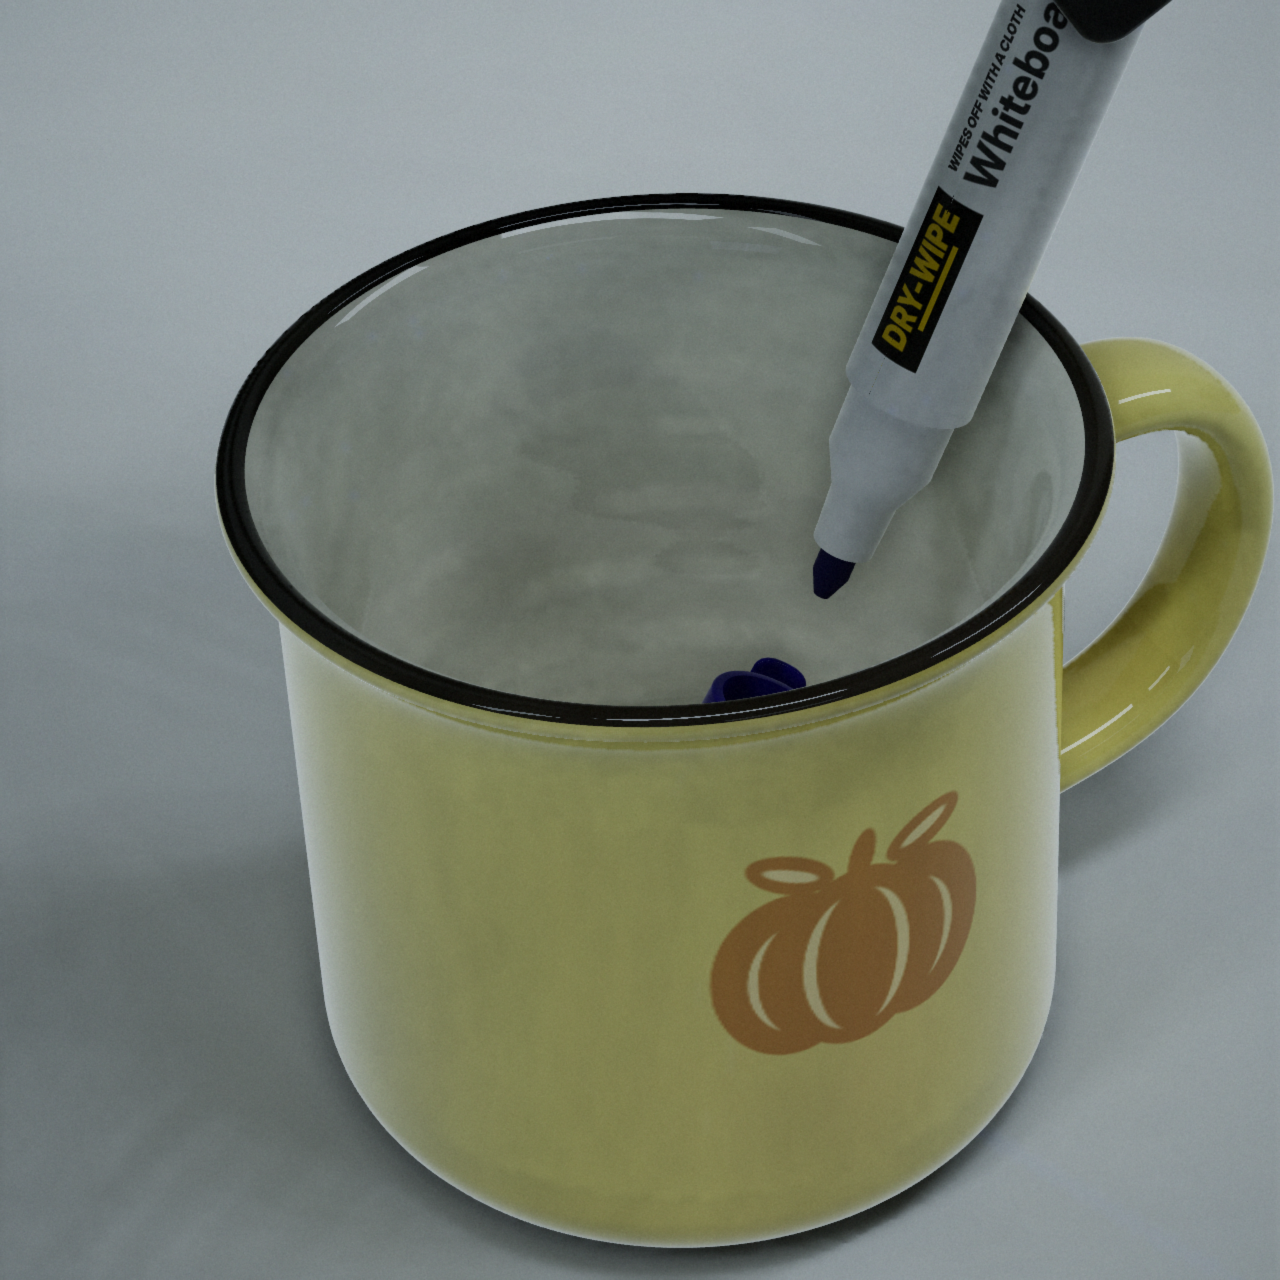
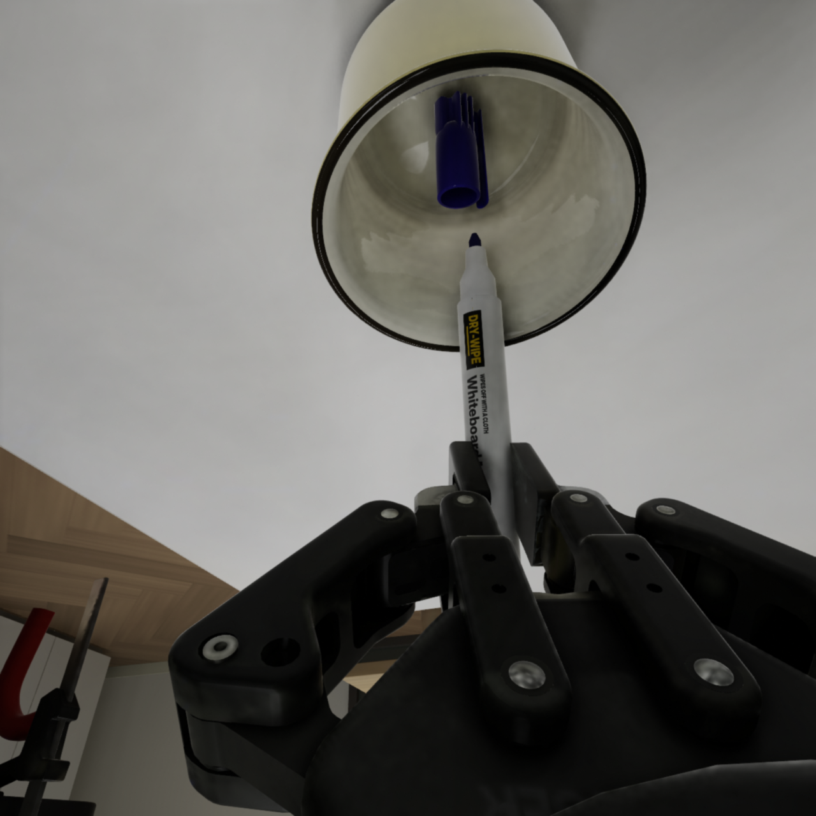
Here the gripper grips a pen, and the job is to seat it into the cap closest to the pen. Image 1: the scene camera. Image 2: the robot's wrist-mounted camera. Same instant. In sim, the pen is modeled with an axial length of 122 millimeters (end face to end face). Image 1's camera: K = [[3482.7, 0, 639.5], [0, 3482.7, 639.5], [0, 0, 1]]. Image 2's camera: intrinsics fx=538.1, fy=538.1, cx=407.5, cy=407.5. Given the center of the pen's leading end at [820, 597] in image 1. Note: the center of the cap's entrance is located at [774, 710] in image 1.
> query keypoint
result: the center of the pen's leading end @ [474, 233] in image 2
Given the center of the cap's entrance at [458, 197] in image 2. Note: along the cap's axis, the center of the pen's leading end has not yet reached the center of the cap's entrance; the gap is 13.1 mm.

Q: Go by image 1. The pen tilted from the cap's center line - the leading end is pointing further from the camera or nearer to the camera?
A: Further
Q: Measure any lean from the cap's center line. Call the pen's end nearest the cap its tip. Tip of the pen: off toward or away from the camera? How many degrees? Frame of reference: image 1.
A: Away, 4°
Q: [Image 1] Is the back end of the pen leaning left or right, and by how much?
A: Left, 5°
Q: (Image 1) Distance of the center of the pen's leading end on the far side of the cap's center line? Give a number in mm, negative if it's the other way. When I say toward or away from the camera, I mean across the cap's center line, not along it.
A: +5.1
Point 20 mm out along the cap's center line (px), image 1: [851, 572]
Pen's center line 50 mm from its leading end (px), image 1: [981, 224]
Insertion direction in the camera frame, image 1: [-0.42, 0.79, 0.44]
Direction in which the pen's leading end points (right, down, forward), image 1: [-0.32, 0.80, 0.50]
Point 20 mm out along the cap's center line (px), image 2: [461, 249]
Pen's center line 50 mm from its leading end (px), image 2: [483, 362]
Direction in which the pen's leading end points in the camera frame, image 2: [-0.02, -0.96, 0.28]
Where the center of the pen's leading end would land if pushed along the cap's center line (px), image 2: [472, 199]
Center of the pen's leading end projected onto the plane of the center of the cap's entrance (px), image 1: [770, 686]
